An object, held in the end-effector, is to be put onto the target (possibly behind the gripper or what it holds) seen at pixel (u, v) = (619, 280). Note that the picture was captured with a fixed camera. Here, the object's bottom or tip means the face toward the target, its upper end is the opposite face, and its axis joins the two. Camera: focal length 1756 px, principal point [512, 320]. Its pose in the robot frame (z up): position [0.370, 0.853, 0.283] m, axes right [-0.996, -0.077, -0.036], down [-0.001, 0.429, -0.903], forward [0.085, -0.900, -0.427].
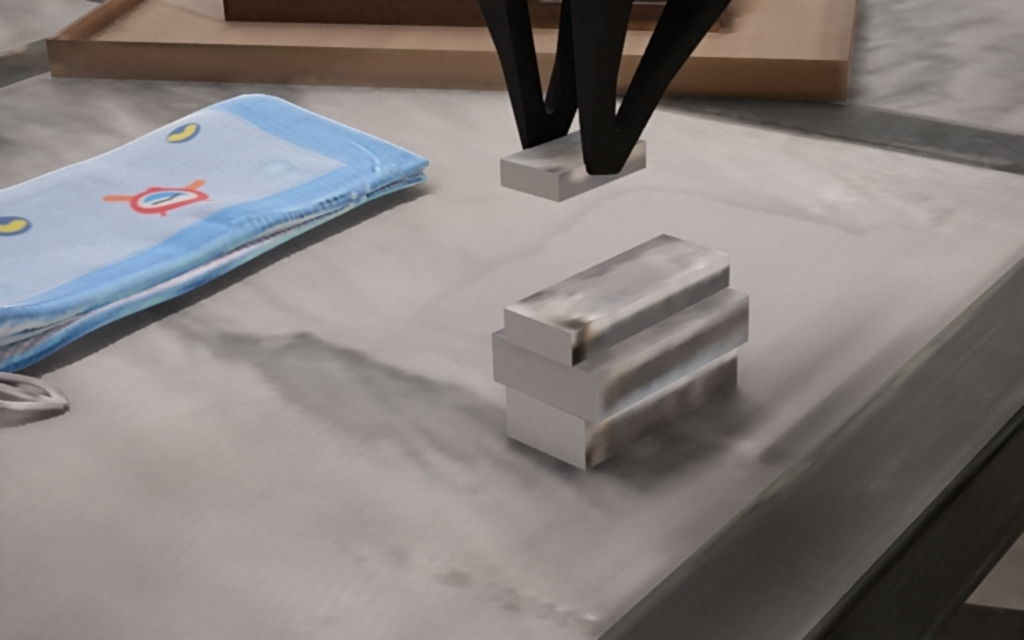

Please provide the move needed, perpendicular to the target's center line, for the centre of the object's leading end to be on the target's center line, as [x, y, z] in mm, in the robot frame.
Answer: [-14.4, 5.3, 0.0]

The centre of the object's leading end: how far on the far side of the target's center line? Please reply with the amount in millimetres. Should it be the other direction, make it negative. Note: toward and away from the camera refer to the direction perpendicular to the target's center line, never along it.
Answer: 6

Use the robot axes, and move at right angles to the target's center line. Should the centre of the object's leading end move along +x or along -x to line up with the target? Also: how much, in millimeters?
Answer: 14 mm -x

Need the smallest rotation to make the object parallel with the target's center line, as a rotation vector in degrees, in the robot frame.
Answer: [-2, 0, 0]

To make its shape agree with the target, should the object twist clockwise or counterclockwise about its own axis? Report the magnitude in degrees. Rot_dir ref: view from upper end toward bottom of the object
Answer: 1.3° clockwise

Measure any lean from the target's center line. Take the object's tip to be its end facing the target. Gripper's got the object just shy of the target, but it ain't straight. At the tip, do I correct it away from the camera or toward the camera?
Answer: Away

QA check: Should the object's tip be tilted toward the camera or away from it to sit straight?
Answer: The tip should be tilted 1.7° away from the camera.
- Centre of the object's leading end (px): [574, 176]
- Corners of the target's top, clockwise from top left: [502, 307], [663, 233], [730, 254], [571, 333]
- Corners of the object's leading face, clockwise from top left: [500, 186], [588, 152], [646, 167], [559, 202]
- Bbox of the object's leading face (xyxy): [500, 152, 646, 202]
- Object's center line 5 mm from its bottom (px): [574, 161]
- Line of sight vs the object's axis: 71.0°
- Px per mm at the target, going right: 3.1
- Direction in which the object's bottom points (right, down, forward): [0.03, 0.92, 0.40]
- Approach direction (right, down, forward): [0.04, 0.90, 0.43]
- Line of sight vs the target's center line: 65.9°
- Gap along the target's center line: 34 mm
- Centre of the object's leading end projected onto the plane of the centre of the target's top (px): [576, 274]
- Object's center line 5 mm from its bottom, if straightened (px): [573, 162]
